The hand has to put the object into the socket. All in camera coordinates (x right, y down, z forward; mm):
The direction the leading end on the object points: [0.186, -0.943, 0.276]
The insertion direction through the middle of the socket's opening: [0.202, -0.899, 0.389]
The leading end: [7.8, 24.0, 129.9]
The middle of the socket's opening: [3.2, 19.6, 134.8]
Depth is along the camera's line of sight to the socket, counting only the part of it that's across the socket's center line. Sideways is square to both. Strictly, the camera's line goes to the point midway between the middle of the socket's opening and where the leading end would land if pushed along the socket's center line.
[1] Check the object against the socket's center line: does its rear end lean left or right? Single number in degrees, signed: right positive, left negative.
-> +1
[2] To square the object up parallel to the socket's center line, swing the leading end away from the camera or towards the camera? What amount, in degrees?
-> Away, 7°
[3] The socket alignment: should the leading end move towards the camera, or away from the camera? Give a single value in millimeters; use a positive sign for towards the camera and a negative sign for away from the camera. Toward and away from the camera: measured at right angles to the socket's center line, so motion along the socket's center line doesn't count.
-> -2.8
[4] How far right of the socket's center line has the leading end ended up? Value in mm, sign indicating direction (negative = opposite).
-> +5.7
